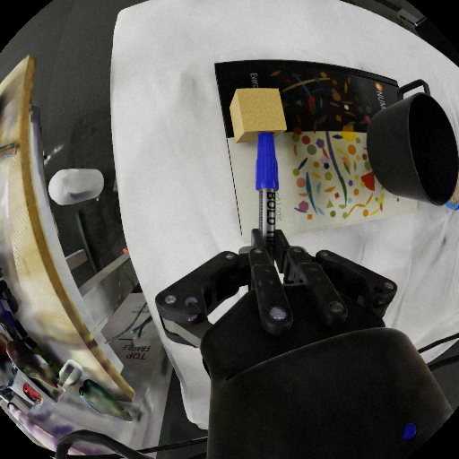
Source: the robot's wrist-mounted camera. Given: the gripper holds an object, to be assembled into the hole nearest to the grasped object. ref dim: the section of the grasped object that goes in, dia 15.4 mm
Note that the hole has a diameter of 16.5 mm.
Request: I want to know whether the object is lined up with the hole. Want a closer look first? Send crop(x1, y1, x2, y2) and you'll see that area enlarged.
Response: crop(210, 120, 310, 220)
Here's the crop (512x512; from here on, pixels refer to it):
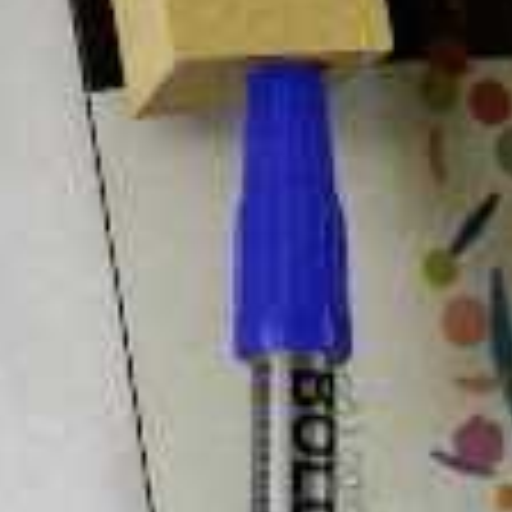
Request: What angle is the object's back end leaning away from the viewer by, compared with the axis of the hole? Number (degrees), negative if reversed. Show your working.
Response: If it were straight, the object would be seen about 77° from end-on
It's seen about 64° from end-on
Its back end leans 77 - 64 = 13° toward the viewer, so its leading end points away from the viewer
Final answer: -13
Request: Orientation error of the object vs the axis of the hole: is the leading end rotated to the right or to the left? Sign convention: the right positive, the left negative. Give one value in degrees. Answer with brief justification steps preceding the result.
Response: Leading end at (285, 76)
50 mm back along its center line: (293, 358)
If it were straight, that would be at (326, 360)
The difference has a component of 32.2 px to the left
At about 5.94 px/mm, that's 32.2 / 5.94 = 5.4 mm
Its back end leans asin(5.4 / 50) = 6° that way, so its leading end points to the right
Final answer: 6
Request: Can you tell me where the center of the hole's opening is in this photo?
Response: (285, 72)
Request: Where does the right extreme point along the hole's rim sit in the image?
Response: (333, 66)
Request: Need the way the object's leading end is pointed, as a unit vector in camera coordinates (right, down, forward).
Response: [0.01, -1.00, -0.02]
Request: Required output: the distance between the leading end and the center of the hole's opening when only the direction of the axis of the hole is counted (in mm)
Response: 1.6
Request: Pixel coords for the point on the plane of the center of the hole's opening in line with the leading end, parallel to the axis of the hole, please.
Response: (283, 67)
